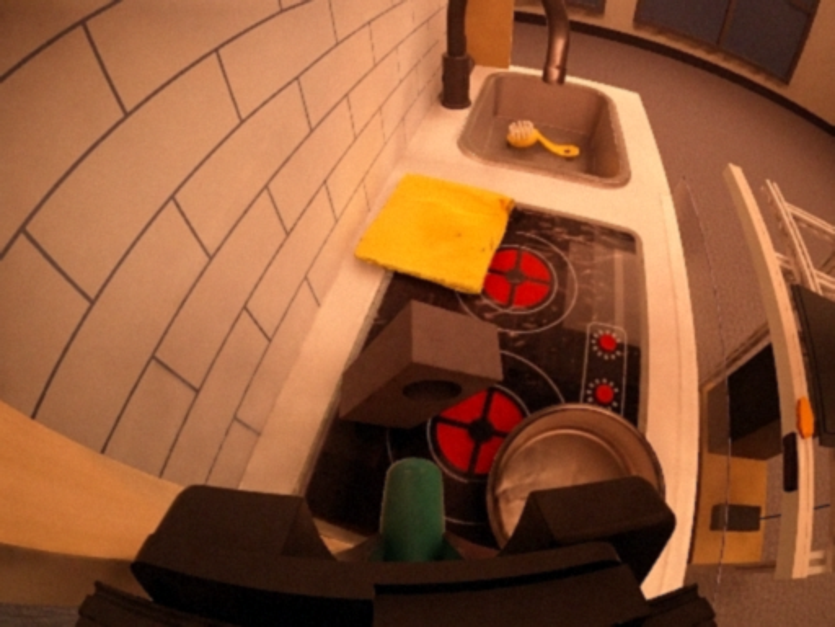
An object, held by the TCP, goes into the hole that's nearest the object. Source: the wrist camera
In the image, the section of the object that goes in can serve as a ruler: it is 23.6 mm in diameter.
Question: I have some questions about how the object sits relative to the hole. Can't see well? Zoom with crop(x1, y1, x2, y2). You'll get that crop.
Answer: crop(250, 290, 560, 600)
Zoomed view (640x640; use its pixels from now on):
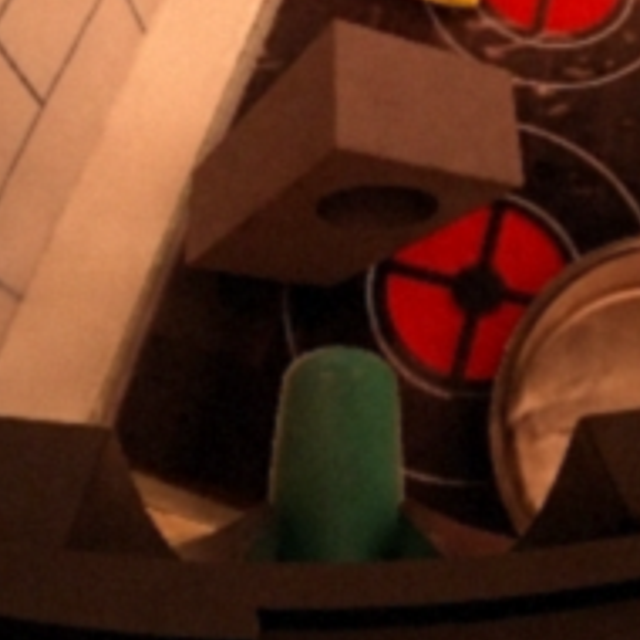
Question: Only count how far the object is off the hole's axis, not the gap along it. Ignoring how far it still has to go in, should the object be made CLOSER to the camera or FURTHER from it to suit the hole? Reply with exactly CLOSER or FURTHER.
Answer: CLOSER
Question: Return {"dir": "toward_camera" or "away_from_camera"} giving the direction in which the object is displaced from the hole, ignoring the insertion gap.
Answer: {"dir": "away_from_camera"}
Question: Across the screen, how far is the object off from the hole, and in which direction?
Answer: 8 mm to the left
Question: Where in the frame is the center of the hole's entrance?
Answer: (377, 208)
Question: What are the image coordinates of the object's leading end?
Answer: (340, 349)
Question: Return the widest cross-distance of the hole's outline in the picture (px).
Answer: 124 px
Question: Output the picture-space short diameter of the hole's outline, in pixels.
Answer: 44 px
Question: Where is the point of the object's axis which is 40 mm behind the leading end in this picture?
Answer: (340, 547)
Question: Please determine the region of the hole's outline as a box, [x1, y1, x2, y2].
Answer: [315, 185, 439, 229]
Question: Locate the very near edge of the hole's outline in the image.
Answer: (378, 185)
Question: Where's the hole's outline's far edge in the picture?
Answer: (376, 229)
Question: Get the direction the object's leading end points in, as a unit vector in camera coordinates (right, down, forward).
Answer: [0.00, -0.83, 0.55]
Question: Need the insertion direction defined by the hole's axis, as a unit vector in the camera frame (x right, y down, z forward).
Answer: [-0.01, -0.85, 0.53]
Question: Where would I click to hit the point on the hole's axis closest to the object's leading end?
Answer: (381, 343)
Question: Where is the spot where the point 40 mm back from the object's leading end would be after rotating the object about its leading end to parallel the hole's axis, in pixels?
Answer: (342, 547)
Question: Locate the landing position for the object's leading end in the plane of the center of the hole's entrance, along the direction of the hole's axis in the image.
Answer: (339, 218)
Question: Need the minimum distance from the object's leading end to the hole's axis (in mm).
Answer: 10 mm
